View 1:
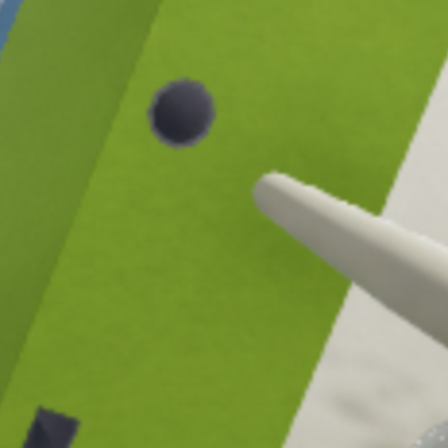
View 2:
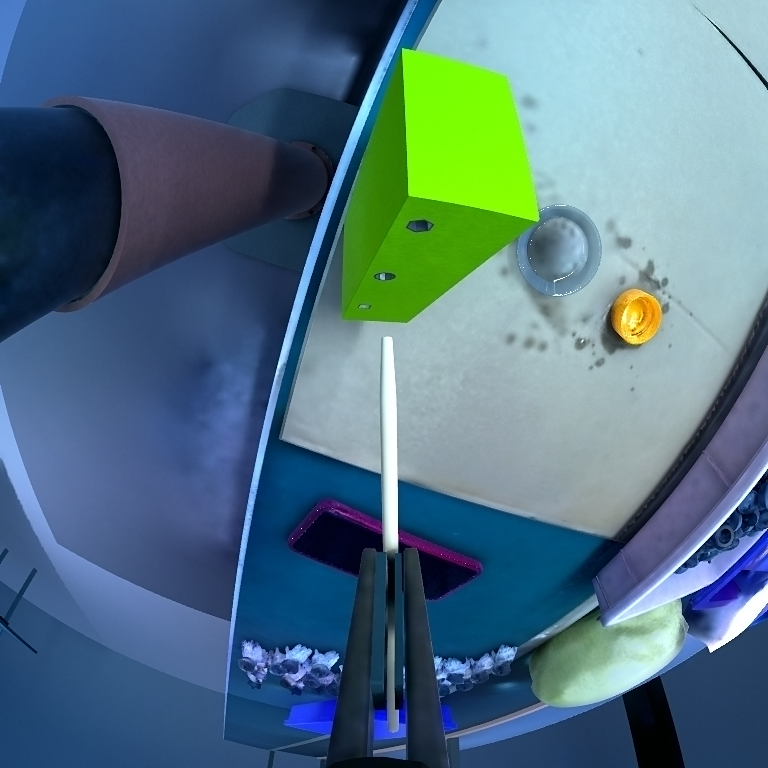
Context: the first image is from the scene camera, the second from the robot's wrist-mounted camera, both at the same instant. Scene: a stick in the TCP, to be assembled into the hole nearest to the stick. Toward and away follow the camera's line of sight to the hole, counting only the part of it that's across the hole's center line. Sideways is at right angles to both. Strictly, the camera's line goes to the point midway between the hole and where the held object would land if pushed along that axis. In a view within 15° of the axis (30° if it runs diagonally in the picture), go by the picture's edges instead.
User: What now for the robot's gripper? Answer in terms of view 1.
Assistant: Swing the stick's back end 2.9° toward the top of the picture, pivoting on its leading end. Shift the stick 3.0 mm toward the top of the picture and 1.4 mm toward the viewer. Then push it straight in.
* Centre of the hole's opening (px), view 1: [181, 113]
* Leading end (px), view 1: [269, 191]
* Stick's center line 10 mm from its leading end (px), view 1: [340, 233]
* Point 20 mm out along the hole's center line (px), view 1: [286, 155]
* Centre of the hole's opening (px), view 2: [384, 276]
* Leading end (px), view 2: [386, 336]
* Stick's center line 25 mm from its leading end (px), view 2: [388, 421]
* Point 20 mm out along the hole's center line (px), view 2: [385, 342]
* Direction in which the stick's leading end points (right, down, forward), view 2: [-0.02, -1.00, 0.02]
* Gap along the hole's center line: 17.6 mm
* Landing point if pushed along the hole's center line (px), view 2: [386, 280]
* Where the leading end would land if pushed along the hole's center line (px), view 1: [181, 148]
